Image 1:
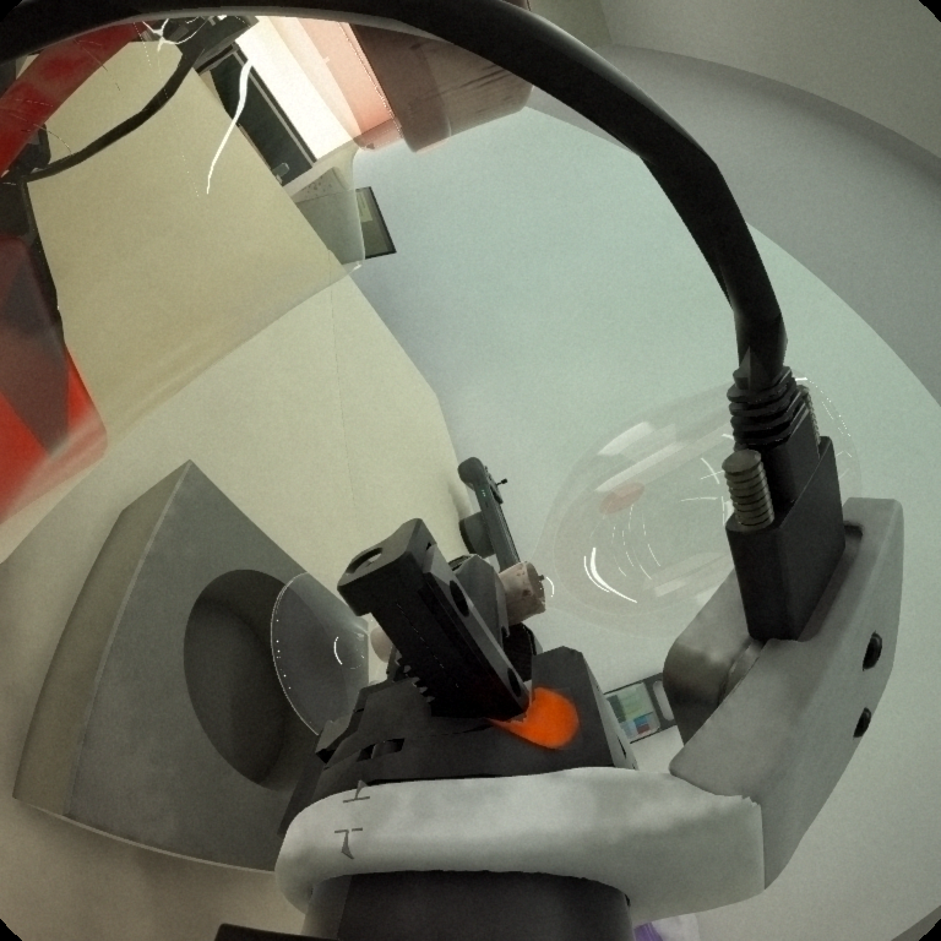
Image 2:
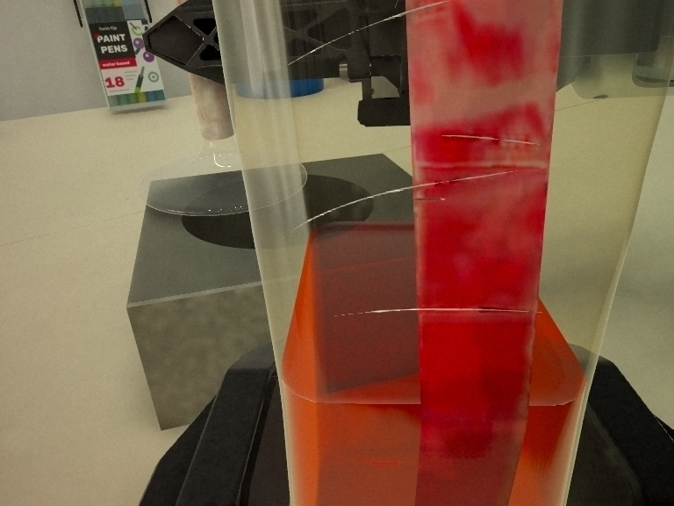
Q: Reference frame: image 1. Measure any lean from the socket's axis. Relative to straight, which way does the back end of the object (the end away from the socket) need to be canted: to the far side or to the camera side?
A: Far side
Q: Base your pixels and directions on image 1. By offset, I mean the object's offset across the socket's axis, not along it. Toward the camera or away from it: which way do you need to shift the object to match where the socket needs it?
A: Toward
